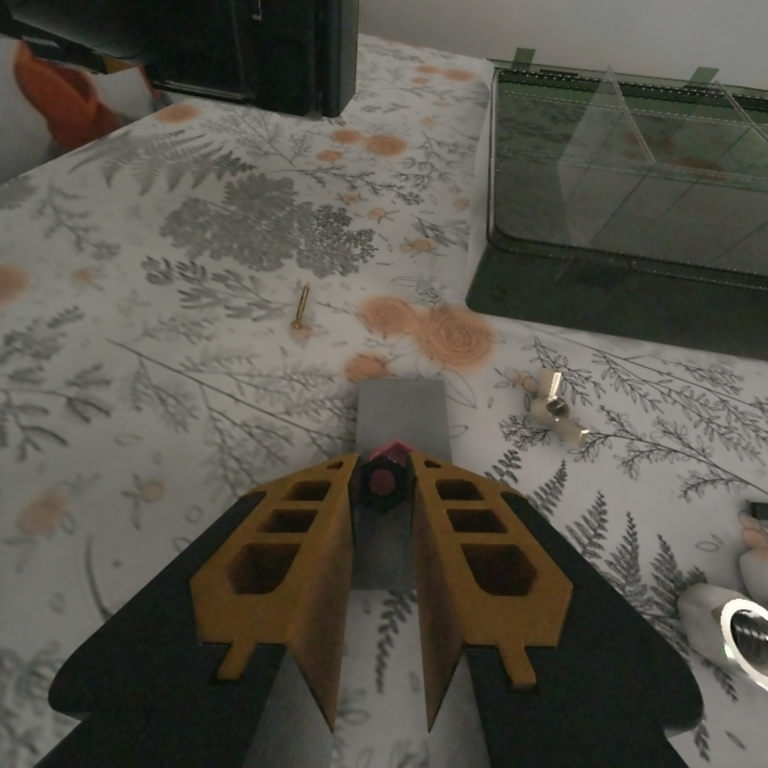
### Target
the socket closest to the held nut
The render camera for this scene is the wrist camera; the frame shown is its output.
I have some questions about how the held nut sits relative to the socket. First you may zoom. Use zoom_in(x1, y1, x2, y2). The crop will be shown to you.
zoom_in(310, 410, 450, 550)
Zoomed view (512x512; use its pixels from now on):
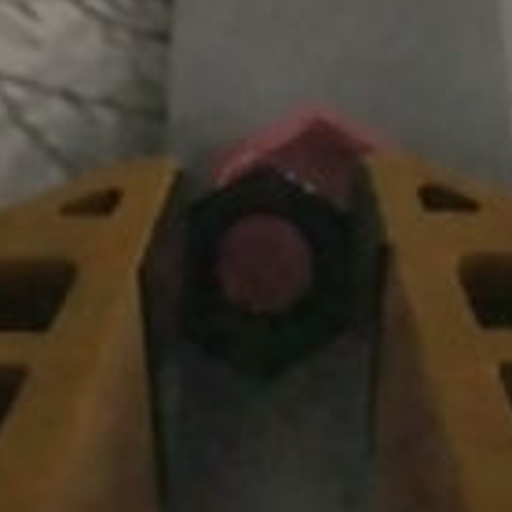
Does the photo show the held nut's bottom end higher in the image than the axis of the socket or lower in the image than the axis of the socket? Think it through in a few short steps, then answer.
Lower end at (264, 259), socket at (317, 225)
Gap along the axis ≈ 4.6 mm
Pushed straight in, it lands at (264, 262)
Its miss has a component of 37.6 px toward the bottom of the picture
Scale that way ≈ 9.52 px/mm
Offset = 37.6 / 9.52 = 3.9 mm
Final answer: lower
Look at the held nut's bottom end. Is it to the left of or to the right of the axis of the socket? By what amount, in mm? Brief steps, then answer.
Lower end at (264, 259), socket at (317, 225)
Gap along the axis ≈ 4.6 mm
Pushed straight in, it lands at (264, 262)
Its miss has a component of 54.2 px to the left
Scale that way ≈ 8.96 px/mm
Offset = 54.2 / 8.96 = 6.0 mm
Final answer: 6.0 mm left
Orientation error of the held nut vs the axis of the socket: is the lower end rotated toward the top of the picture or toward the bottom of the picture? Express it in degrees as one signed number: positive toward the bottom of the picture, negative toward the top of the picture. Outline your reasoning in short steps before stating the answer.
Lower end at (264, 259)
10 mm back along its center line: (262, 270)
If it were straight, that would be at (267, 251)
The difference has a component of 19.0 px toward the bottom of the picture
At about 11.16 px/mm, that's 19.0 / 11.16 = 1.7 mm
Its top leans asin(1.7 / 10) = 10° that way, so its lower end points toward the top of the picture
Final answer: -10
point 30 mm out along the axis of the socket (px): (344, 185)
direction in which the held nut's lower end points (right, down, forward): [0.01, 0.26, 0.96]
